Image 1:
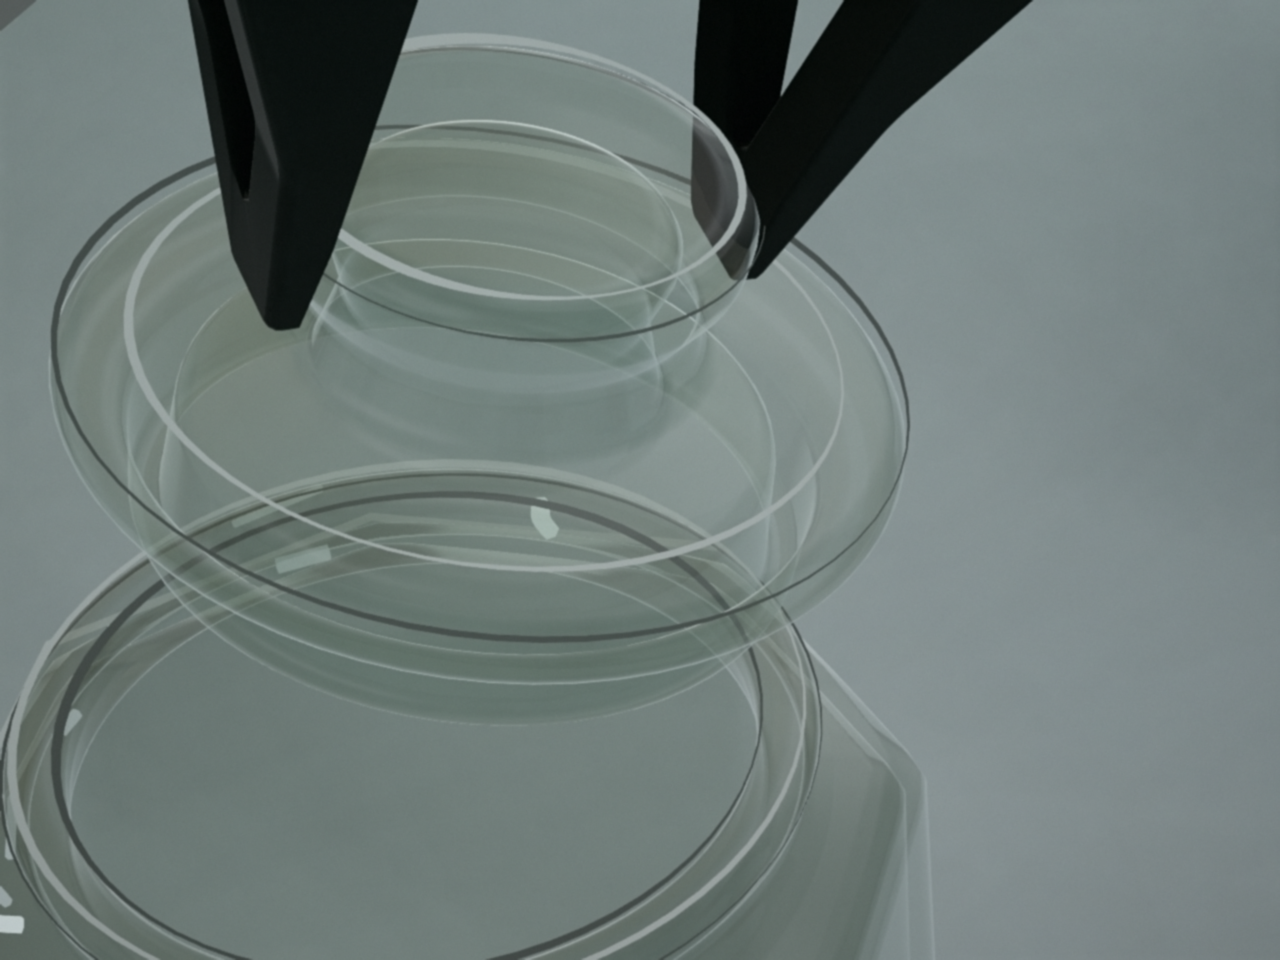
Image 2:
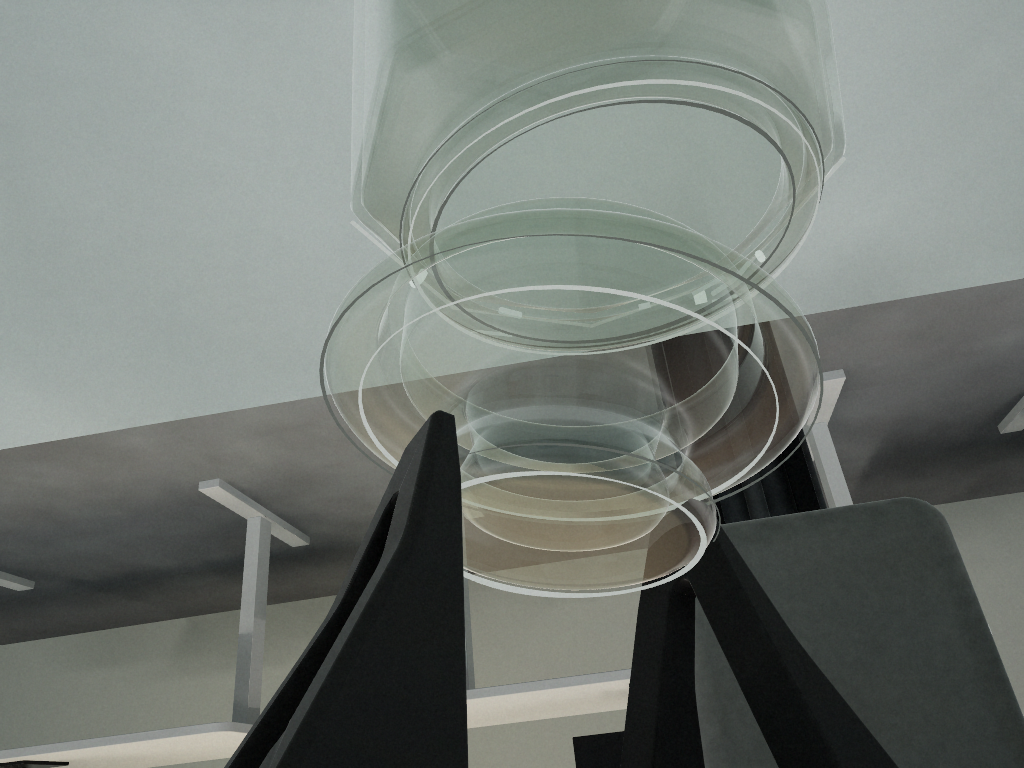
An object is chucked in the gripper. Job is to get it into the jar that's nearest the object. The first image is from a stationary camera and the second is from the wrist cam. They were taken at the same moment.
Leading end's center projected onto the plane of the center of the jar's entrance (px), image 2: [555, 251]
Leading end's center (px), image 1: [463, 515]

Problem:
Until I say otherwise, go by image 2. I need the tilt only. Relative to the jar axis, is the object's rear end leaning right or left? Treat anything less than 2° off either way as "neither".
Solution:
Left
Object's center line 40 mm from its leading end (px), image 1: [504, 227]
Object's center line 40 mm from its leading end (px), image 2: [560, 500]
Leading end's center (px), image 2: [568, 333]
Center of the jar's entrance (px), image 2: [610, 245]
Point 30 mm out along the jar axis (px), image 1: [385, 524]
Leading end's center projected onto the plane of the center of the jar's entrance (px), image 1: [480, 660]
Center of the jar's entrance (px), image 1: [412, 721]

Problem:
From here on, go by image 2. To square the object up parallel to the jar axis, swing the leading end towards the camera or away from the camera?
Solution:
Towards
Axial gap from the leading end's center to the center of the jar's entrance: 22.3 mm
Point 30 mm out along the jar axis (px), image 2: [632, 357]
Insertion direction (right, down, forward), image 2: [-0.09, -0.87, 0.48]
